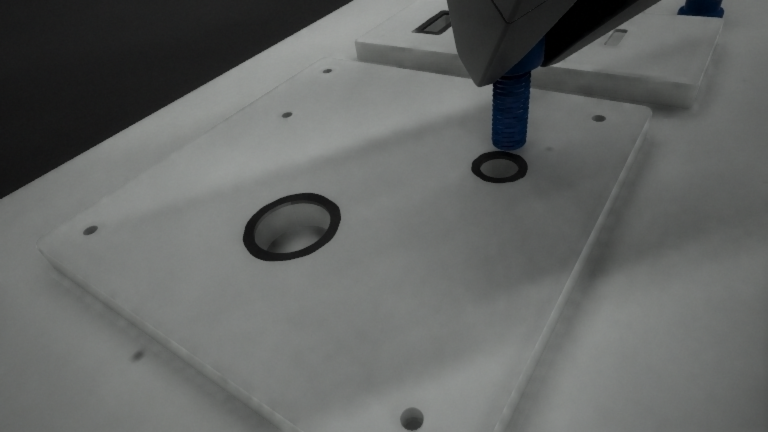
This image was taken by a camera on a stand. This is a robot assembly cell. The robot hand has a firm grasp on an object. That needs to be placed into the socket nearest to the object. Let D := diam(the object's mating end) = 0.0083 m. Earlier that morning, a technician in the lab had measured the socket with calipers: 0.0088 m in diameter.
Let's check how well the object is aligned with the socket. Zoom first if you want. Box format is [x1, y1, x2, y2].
[440, 80, 590, 230]
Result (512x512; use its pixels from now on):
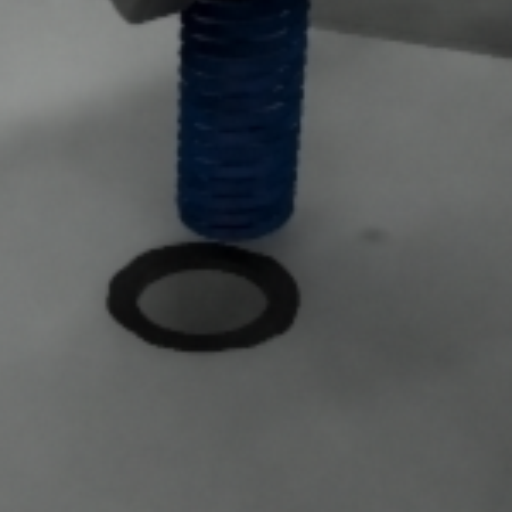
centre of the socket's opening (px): (202, 295)
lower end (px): (234, 209)
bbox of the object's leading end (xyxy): [175, 179, 294, 241]
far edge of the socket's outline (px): (203, 258)
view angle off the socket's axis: 54°
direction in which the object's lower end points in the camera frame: [0.13, 0.75, 0.64]
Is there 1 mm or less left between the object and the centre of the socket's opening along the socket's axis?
yes
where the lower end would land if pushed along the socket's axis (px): (234, 215)
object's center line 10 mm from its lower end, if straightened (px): (239, 84)
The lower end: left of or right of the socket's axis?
right
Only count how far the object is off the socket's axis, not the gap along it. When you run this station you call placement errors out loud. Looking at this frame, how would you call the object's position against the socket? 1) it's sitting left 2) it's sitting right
2
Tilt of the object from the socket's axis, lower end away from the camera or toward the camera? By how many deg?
0°
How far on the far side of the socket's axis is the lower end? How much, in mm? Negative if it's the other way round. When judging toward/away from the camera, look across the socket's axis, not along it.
10
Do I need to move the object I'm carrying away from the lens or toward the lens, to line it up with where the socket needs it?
I need to move it toward the lens.
